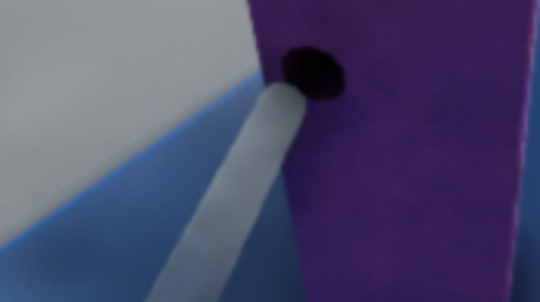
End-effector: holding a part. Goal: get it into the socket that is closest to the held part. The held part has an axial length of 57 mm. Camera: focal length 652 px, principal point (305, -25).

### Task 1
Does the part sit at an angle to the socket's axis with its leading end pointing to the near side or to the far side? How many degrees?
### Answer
near side, 1°
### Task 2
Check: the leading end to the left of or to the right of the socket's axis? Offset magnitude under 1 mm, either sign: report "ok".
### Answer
left
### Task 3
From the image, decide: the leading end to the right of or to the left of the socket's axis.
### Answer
left
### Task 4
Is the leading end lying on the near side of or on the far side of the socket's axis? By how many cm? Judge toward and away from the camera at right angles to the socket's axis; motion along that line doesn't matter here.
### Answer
far side, 0.45 cm
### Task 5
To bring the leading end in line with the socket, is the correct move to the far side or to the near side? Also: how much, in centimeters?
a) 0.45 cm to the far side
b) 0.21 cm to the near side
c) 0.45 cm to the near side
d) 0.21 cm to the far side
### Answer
c
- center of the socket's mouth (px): (313, 74)
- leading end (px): (286, 96)
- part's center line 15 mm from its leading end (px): (239, 192)
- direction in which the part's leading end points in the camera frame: [0.33, -0.57, 0.76]
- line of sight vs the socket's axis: 47°
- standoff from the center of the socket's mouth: 0.12 cm
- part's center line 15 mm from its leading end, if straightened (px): (237, 190)
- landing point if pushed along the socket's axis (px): (290, 89)
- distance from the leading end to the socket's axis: 0.48 cm
